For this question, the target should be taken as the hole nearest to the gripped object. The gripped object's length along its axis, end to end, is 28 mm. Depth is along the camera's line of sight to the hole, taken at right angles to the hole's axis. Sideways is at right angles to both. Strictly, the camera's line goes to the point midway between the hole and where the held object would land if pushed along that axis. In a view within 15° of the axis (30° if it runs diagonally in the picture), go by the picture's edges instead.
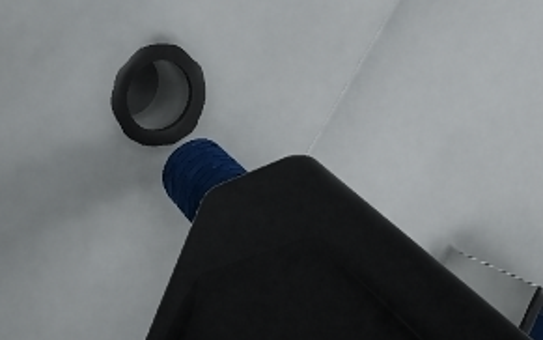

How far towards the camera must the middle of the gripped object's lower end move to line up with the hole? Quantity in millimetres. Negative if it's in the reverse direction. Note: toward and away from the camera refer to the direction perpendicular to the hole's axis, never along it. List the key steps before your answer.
Leading end at [193, 170], hole at [160, 95]
Gap along the axis ≈ 7.8 mm
Pushed straight in, it lands at [164, 155]
Its miss has a component of 28.8 px further from the camera
Scale that way ≈ 7.12 px/mm
Offset = 28.8 / 7.12 = 4.0 mm
Answer: 4.0
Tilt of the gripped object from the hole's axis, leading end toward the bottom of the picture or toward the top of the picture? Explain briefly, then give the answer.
Leading end at [193, 170]
10 mm back along its center line: [228, 203]
If it were straight, that would be at [236, 192]
The difference has a component of 13.5 px toward the bottom of the picture
At about 9.63 px/mm, that's 13.5 / 9.63 = 1.4 mm
Its rear end leans asin(1.4 / 10) = 8° that way, so its leading end points toward the top of the picture
Answer: Up
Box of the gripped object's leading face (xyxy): [160, 136, 225, 203]
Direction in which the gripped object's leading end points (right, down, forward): [-0.46, -0.18, 0.87]
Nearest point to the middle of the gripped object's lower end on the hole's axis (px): [189, 106]
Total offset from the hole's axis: 7.6 mm
